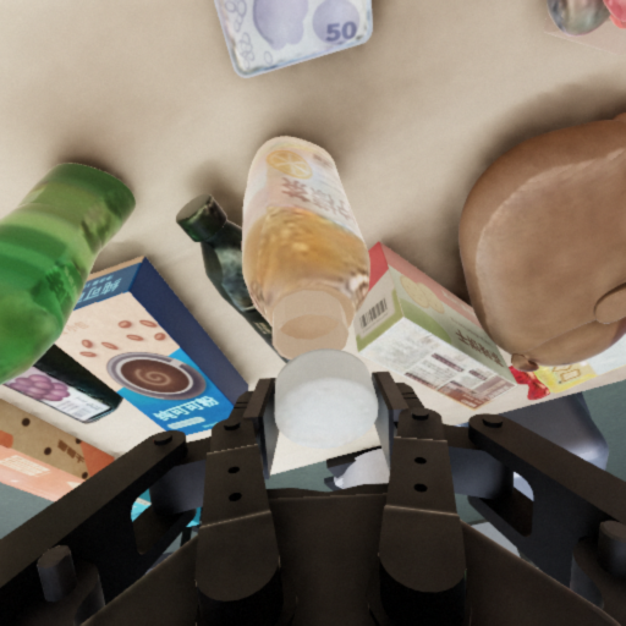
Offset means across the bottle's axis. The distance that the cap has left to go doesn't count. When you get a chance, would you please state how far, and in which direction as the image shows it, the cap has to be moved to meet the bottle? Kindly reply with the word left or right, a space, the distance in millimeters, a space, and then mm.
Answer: left 3.2 mm
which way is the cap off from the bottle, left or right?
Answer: right
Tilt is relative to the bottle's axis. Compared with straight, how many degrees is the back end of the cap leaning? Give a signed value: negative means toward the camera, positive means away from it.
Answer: -10°
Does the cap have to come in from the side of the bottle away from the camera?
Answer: Yes
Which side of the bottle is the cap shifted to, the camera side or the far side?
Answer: The far side, 6.1 mm.
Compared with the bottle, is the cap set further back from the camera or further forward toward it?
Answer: Further back
